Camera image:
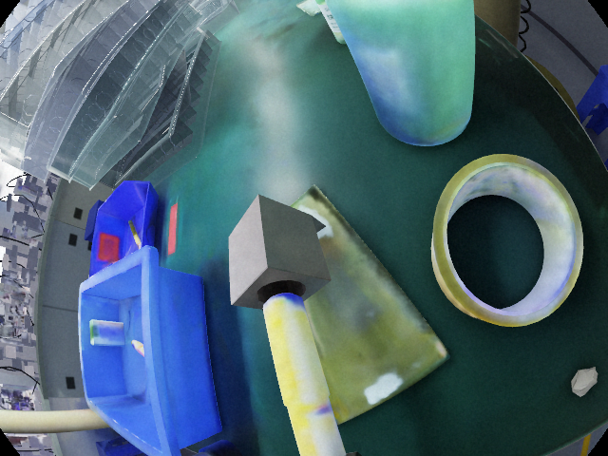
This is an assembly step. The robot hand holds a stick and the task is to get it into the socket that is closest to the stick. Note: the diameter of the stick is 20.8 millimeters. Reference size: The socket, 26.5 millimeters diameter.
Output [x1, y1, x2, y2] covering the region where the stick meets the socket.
[180, 220, 400, 440]
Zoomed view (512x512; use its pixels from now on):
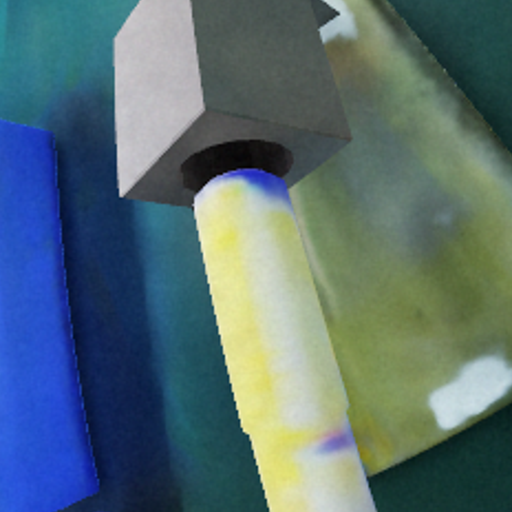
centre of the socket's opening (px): [235, 170]
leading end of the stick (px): [237, 184]
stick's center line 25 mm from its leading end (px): [262, 289]
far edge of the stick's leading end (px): [240, 199]
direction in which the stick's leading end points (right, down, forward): [-0.25, -0.74, 0.63]
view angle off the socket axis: 63°
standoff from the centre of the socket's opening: 3.4 mm
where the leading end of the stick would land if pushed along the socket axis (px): [235, 171]
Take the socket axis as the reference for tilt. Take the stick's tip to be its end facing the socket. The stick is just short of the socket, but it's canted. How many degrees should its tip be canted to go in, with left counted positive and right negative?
-3°
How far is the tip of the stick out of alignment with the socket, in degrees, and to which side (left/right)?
3 degrees, left
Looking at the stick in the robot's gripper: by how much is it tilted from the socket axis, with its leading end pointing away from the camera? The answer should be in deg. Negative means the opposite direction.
-1
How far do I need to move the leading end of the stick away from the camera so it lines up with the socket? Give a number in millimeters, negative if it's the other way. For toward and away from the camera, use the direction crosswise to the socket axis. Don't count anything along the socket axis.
-0.5
